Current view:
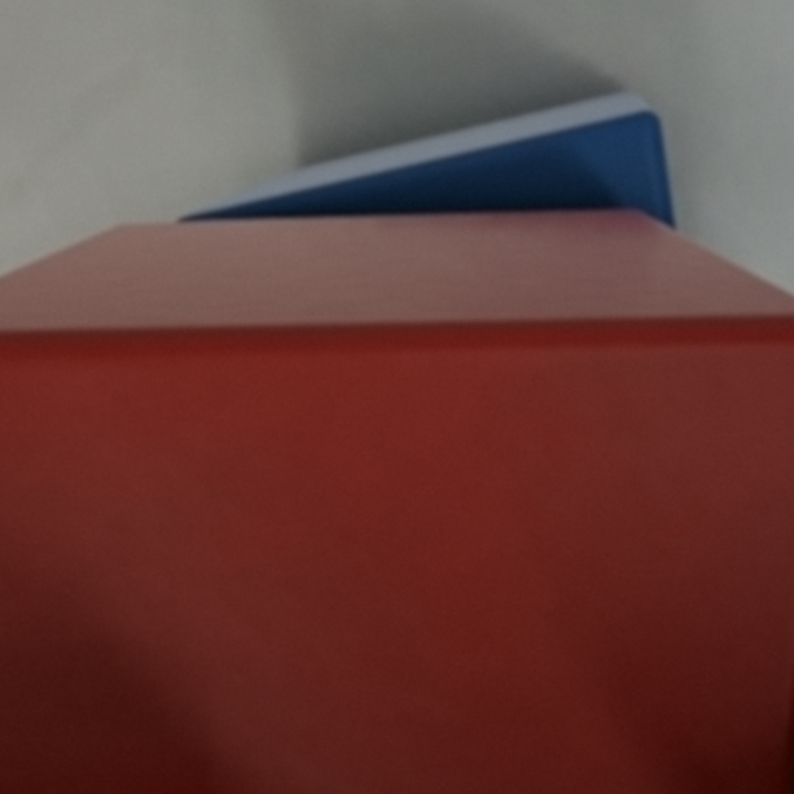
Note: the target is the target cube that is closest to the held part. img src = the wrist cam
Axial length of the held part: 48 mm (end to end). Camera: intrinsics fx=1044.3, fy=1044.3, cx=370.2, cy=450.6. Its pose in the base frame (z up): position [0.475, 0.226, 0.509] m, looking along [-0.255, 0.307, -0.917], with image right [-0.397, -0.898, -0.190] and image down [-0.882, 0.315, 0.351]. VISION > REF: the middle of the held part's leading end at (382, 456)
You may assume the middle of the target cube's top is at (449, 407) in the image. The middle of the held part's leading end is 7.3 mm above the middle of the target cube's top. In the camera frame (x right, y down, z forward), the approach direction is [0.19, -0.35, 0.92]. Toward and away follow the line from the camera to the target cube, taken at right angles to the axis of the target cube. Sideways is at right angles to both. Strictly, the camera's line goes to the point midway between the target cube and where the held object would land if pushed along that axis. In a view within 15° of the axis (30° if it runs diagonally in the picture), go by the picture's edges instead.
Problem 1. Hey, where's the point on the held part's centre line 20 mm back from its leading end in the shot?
(373, 538)
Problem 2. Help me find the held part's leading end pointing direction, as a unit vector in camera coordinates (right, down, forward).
[0.05, -0.32, 0.95]
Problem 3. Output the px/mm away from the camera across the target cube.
9.3
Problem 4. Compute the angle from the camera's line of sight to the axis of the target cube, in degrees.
19.6
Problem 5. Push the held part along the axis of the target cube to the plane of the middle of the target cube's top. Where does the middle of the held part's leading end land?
(394, 431)
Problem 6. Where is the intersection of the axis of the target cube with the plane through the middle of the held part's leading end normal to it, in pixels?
(440, 431)
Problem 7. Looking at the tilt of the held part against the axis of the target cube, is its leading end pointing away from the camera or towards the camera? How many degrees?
5.1° away
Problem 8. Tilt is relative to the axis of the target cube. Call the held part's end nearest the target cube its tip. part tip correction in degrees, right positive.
7.0
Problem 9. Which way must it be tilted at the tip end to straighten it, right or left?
right
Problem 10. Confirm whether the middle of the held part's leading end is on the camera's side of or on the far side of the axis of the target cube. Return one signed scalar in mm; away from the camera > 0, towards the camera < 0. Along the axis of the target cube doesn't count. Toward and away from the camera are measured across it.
5
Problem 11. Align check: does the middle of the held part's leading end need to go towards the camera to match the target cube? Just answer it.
yes
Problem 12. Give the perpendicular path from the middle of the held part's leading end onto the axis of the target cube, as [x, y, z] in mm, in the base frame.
[0.4, -6.3, 0.0]
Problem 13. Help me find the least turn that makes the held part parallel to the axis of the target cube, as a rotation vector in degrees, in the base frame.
[-8, 1, 0]
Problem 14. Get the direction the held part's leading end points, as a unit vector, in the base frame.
[0.02, 0.15, -0.99]
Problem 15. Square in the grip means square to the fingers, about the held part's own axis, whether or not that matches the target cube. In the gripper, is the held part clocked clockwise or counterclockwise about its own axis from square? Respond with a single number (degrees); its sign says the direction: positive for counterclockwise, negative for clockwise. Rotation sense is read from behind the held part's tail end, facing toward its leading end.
-9.1
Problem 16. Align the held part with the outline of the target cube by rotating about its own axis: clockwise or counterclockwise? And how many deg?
11.5° counterclockwise
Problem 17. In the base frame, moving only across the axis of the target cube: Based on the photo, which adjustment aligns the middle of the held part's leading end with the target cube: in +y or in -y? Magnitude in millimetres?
6 mm -y
